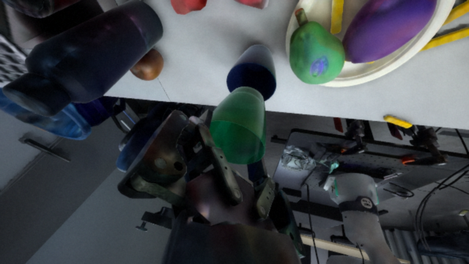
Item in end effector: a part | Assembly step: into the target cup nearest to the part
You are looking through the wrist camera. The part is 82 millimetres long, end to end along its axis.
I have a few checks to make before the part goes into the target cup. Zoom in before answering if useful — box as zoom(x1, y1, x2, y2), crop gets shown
zoom(160, 40, 290, 170)
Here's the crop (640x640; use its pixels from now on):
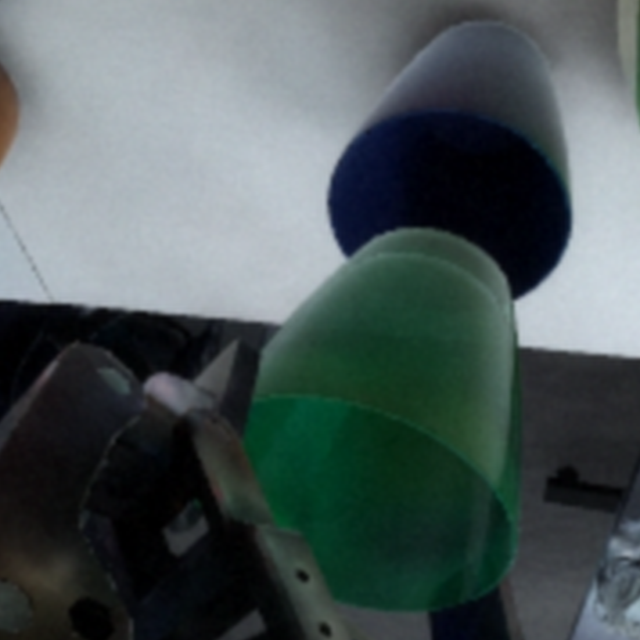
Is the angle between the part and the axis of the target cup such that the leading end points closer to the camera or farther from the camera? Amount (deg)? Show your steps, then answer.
Leading end at [427, 301]
50 mm back along its center line: [385, 423]
If it were straight, that would be at [391, 434]
The difference has a component of 8.4 px closer to the camera
At about 2.34 px/mm, that's 8.4 / 2.34 = 3.6 mm
Its rear end leans asin(3.6 / 50) = 4° that way, so its leading end points farther from the camera
=> Farther, 4 degrees
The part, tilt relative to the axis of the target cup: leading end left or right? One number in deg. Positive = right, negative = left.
3
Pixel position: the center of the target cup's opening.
[446, 221]
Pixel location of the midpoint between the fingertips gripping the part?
[352, 464]
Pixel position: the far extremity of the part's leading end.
[410, 362]
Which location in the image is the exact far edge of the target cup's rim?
[424, 305]
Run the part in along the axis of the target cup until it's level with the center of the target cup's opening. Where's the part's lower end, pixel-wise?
[448, 222]
